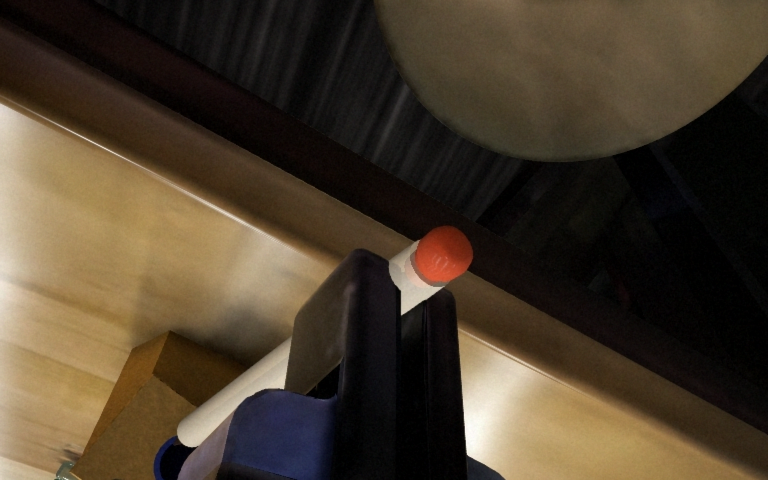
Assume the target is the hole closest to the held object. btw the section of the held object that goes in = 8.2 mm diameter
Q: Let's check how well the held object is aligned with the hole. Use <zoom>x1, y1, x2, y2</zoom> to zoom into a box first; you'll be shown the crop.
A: <zoom>100, 360, 220, 480</zoom>
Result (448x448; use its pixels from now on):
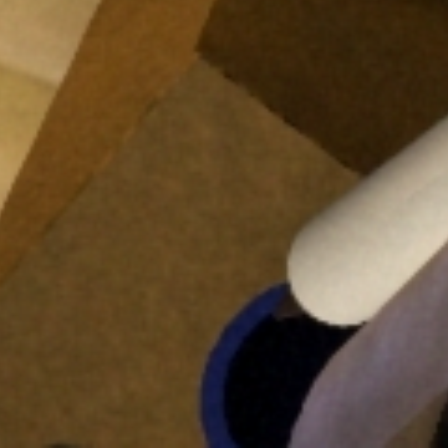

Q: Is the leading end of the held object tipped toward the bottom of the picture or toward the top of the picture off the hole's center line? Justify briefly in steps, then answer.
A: Leading end at [277, 313]
30 mm back along its center line: [415, 216]
If it were straight, that would be at [310, 323]
The difference has a component of 107.3 px toward the top of the picture
At about 16.15 px/mm, that's 107.3 / 16.15 = 6.6 mm
Its tail end leans asin(6.6 / 30) = 13° that way, so its leading end points toward the bottom of the picture
Answer: Down

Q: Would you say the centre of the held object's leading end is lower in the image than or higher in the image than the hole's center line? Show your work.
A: Leading end at [277, 313], hole at [316, 388]
Gap along the axis ≈ 3.4 mm
Pushed straight in, it lands at [274, 312]
Its miss has a component of 77.0 px toward the top of the picture
Scale that way ≈ 13.84 px/mm
Offset = 77.0 / 13.84 = 5.6 mm
Answer: Higher

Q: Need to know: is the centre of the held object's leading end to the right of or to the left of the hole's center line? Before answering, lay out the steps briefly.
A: Leading end at [277, 313], hole at [316, 388]
Gap along the axis ≈ 3.4 mm
Pushed straight in, it lands at [274, 312]
Its miss has a component of 48.8 px to the left
Scale that way ≈ 13.63 px/mm
Offset = 48.8 / 13.63 = 3.6 mm
Answer: Left

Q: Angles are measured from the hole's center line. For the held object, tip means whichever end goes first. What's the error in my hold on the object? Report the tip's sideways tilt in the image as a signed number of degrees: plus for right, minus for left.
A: -12°
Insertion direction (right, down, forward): [-0.37, 0.27, 0.89]
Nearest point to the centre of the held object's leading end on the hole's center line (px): [320, 391]
